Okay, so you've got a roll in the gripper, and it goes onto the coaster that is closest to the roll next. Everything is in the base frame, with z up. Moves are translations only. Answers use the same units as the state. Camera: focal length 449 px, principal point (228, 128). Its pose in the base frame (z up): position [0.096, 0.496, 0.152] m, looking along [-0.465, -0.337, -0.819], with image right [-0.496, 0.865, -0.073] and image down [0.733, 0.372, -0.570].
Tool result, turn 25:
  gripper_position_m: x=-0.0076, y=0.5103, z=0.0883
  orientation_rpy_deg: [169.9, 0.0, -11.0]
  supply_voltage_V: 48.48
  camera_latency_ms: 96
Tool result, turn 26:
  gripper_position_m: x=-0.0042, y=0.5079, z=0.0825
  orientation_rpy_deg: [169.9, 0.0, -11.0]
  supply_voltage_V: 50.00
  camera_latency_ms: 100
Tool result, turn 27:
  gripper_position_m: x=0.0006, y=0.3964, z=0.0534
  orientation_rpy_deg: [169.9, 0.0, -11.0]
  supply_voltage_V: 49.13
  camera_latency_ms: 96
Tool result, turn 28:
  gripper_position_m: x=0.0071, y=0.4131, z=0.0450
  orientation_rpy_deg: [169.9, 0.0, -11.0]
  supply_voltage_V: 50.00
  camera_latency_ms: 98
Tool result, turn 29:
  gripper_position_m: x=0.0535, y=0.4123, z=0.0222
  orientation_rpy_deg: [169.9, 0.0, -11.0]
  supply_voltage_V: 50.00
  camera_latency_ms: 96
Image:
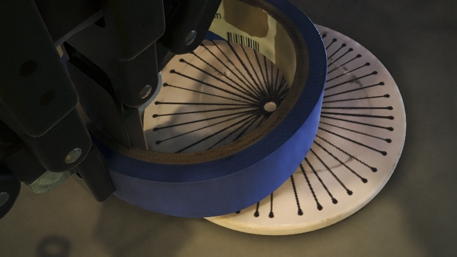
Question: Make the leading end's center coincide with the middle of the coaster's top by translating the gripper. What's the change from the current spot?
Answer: x=-0.0167, y=0.0236, z=-0.0056
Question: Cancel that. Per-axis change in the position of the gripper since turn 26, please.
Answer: x=0.0577, y=-0.0956, z=-0.0603
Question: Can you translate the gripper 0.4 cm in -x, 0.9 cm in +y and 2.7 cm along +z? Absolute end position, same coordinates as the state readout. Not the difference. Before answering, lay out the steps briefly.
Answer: Now at x=0.0535, y=0.4123, z=0.0222
Move by x=-0.0040, y=0.0090, z=0.0270
x: 0.0535 - 0.0040 = 0.0495
y: 0.4123 + 0.0090 = 0.4213
z: 0.0222 + 0.0270 = 0.0492
Answer: x=0.0495, y=0.4213, z=0.0492
